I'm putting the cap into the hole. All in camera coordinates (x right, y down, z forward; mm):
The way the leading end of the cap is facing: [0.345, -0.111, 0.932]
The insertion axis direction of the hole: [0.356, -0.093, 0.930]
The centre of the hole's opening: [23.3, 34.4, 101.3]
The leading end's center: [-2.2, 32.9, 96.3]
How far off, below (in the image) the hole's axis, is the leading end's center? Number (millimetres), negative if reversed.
-2
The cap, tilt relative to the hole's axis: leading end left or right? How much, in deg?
1 deg left
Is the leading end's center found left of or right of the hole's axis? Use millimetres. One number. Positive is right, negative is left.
-22
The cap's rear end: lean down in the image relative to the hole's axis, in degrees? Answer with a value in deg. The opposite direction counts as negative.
1
